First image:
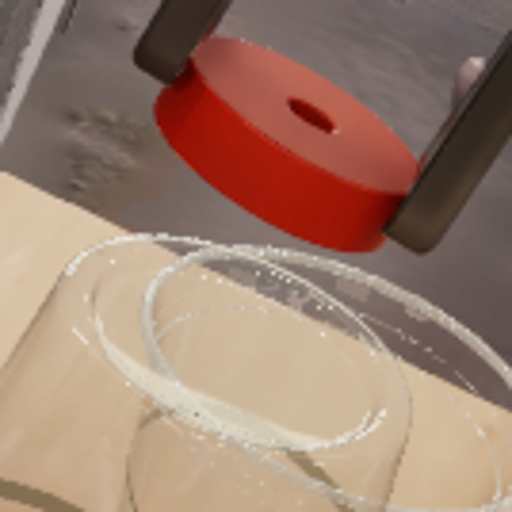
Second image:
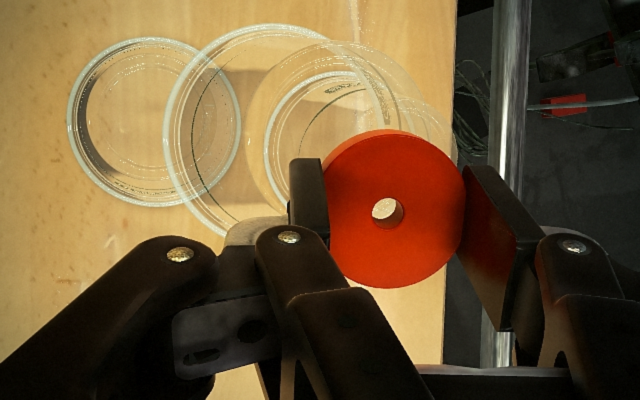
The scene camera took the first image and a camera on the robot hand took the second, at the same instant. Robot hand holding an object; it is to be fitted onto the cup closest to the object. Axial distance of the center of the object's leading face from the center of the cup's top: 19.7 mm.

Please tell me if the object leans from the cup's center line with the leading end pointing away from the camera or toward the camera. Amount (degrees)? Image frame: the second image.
Away, 6.7°
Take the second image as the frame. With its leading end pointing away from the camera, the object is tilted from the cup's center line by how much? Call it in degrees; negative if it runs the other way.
+6.7
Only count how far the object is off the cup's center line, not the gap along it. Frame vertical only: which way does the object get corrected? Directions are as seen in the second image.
Toward the top
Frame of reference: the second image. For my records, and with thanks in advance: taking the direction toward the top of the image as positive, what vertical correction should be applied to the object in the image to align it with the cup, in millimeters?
+14.5 mm
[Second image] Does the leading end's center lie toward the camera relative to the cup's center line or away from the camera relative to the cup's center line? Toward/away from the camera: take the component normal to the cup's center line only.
Away
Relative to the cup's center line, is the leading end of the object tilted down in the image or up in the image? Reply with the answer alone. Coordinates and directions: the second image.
Up
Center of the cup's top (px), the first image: (232, 357)
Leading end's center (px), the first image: (268, 173)
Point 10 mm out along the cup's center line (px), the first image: (259, 298)
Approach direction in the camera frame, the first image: [-0.32, 0.79, 0.52]
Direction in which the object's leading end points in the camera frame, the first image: [-0.48, 0.78, 0.41]
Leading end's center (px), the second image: (383, 203)
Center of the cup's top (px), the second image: (339, 138)
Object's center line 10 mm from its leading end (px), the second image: (390, 213)
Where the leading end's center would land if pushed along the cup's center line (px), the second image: (361, 196)
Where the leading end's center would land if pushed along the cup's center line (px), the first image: (217, 288)
